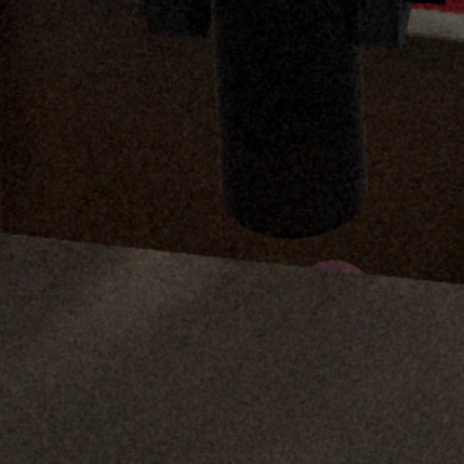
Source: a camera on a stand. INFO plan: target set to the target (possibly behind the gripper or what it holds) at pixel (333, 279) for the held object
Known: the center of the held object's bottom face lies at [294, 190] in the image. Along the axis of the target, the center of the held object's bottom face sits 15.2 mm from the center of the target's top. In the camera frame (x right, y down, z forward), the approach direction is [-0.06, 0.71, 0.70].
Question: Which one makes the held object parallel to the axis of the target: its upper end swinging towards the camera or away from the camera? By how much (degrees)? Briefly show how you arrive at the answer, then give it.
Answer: If it were straight, the held object would be seen about 49° from end-on
It's seen about 49° from end-on
Its upper end leans 49 - 49 = 0°
So: 0°

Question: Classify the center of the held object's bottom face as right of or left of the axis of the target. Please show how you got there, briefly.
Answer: Lower end at [294, 190], target at [333, 279]
Gap along the axis ≈ 15.2 mm
Pushed straight on, it lands at [291, 279]
Its miss has a component of 42.2 px left
Scale that way ≈ 7.75 px/mm
Offset = 42.2 / 7.75 = 5.4 mm
So: Left
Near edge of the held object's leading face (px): [292, 239]
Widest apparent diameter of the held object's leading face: 147 px
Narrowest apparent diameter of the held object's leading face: 96 px
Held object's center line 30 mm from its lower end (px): [284, 5]
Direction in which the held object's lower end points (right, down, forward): [0.00, 0.71, 0.71]
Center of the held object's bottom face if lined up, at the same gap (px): [337, 190]
